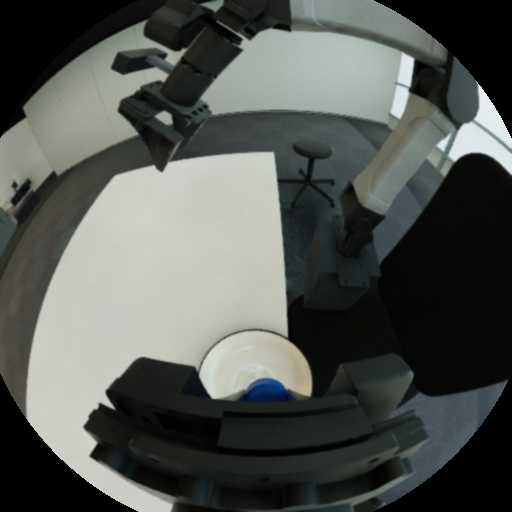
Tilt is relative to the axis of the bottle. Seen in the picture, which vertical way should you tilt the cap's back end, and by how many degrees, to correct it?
Up, 15°
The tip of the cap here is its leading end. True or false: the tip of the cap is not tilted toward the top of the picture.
False
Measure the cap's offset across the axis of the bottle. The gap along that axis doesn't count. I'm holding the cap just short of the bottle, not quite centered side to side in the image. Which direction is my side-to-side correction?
Leftward.
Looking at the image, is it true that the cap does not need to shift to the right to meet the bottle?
Yes
